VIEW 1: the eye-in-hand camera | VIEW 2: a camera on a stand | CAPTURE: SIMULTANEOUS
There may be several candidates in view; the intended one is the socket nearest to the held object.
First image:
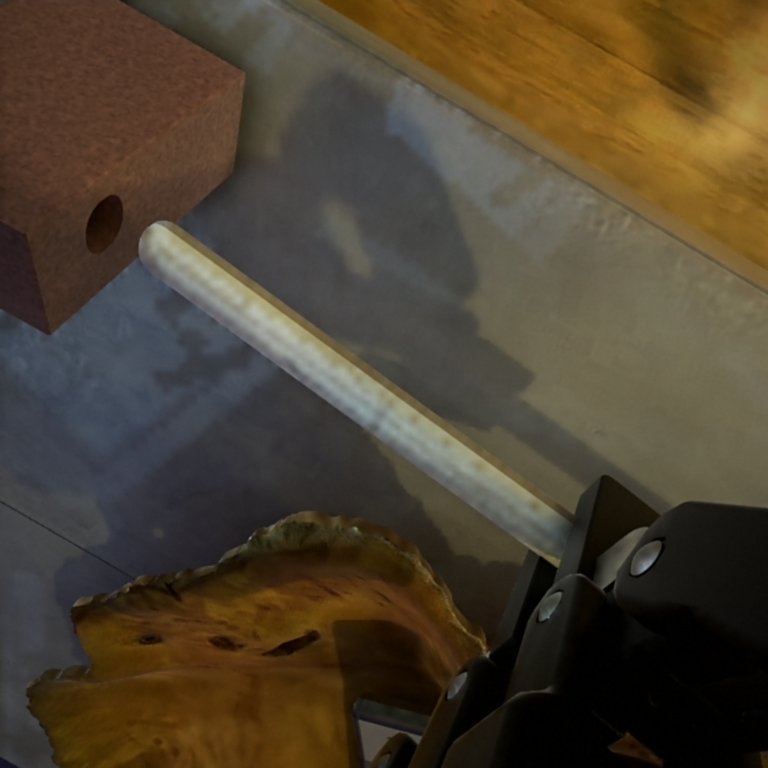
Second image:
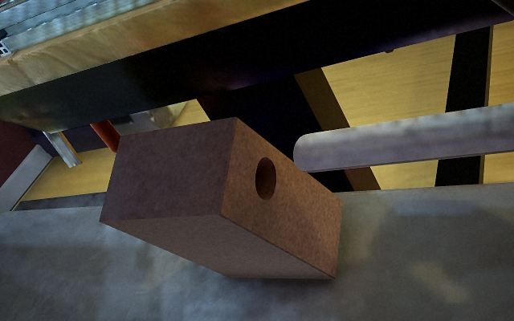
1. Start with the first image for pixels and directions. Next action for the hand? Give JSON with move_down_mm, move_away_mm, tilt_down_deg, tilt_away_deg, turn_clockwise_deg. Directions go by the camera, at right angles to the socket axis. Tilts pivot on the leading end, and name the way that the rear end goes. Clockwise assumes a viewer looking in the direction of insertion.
{"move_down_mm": 2.0, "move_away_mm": 5.8, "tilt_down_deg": -6, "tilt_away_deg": 2, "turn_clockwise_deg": 0}
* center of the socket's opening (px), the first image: [104, 225]
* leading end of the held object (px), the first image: [146, 237]
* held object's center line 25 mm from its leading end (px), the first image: [254, 313]
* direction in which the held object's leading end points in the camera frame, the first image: [-0.82, -0.58, 0.02]
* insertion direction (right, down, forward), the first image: [-0.87, -0.49, -0.01]
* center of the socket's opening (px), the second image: [266, 178]
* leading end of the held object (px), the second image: [297, 154]
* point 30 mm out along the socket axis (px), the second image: [359, 170]
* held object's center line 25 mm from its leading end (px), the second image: [375, 144]
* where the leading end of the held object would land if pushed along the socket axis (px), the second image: [265, 158]
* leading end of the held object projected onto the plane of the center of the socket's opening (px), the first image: [95, 208]
